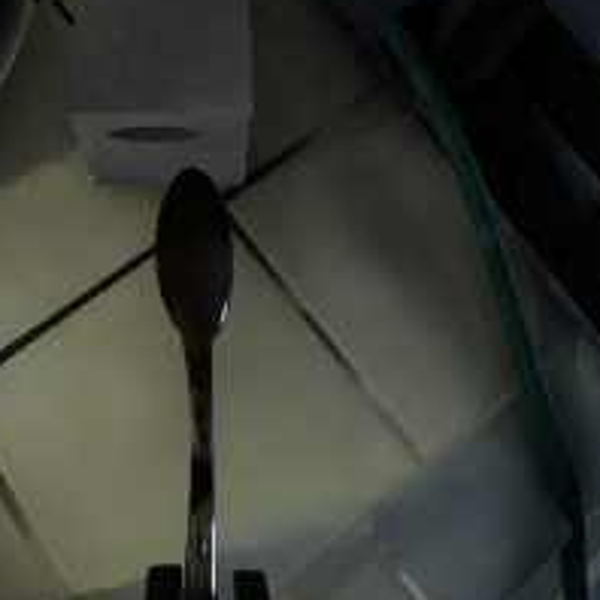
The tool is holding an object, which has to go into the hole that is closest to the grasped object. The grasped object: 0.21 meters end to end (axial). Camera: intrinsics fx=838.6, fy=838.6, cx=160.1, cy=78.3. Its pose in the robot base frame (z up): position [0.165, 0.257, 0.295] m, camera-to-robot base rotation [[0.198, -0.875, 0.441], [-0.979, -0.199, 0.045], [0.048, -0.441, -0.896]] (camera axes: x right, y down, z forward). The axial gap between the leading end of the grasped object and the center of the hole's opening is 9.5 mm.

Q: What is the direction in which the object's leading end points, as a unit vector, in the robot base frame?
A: [0.93, 0.17, -0.31]
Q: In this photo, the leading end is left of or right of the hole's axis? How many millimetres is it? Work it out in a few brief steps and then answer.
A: Leading end at (191, 167), hole at (153, 134)
Gap along the axis ≈ 9.5 mm
Pushed straight in, it lands at (191, 138)
Its miss has a component of 38.5 px right
Scale that way ≈ 3.19 px/mm
Offset = 38.5 / 3.19 = 12.1 mm
Answer: right, 12.1 mm
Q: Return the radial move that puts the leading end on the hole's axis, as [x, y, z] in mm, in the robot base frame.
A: [-2.3, 12.0, 2.8]
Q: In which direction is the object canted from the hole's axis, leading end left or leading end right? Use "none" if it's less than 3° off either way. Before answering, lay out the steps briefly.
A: Leading end at (191, 167)
50 mm back along its center line: (195, 314)
If it were straight, that would be at (192, 333)
The difference has a component of 1.7 px right
At about 3.62 px/mm, that's 1.7 / 3.62 = 0.5 mm
Its back end leans asin(0.5 / 50) = 1° that way, so its leading end points left
Answer: none
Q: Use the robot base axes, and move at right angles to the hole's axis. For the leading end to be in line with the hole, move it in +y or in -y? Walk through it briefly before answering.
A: Move right ≈ -12.1 mm, along [0.19, -0.98, 0.06]
Move away from the camera ≈ -3.5 mm, along [0.01, -0.06, -1.00]
y: -12.1 × -0.98 + -3.5 × -0.06 = 12.1 mm
Answer: +y
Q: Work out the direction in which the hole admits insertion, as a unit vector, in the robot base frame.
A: [0.98, 0.19, 0.00]
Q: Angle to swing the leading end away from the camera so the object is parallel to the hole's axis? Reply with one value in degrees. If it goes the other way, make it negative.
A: -18
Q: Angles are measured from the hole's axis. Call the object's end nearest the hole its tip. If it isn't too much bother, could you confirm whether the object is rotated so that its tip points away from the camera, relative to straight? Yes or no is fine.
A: Yes
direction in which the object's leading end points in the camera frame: [0.00, -0.71, 0.70]
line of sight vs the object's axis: 52°
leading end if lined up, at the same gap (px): (152, 163)
